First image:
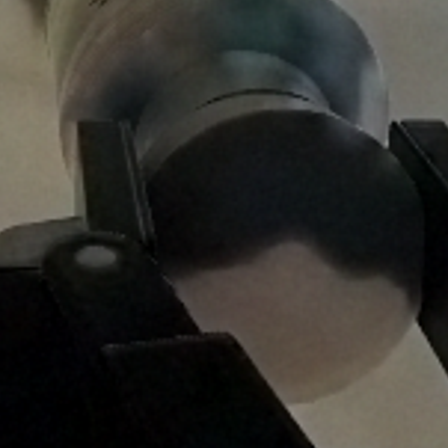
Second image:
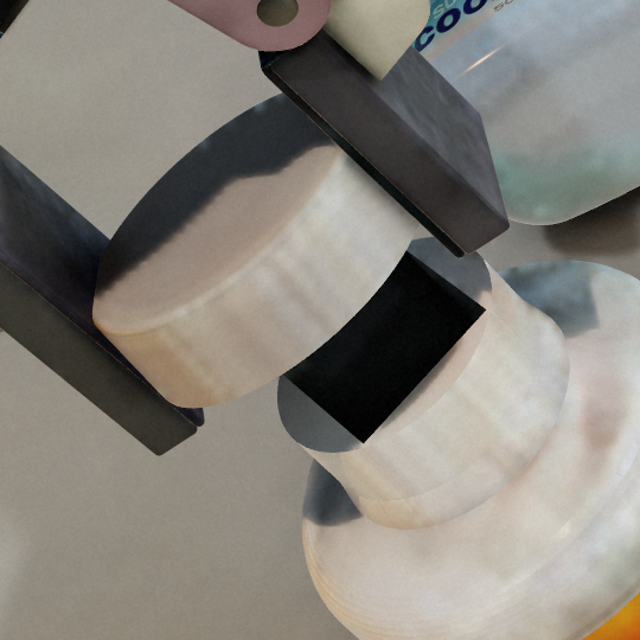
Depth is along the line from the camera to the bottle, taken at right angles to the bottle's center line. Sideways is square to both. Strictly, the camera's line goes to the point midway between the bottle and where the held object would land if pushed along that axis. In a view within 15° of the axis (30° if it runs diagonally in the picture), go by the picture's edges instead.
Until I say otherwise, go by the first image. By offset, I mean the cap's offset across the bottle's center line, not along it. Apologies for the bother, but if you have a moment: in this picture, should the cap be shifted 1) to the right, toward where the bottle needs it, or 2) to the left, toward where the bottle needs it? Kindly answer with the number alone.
1
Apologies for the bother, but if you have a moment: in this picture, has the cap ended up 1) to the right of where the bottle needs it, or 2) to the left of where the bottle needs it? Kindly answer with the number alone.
2
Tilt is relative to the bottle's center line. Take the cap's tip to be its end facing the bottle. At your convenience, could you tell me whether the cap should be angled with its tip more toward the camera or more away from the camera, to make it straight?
Toward
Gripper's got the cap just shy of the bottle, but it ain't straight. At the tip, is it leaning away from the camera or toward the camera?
Away
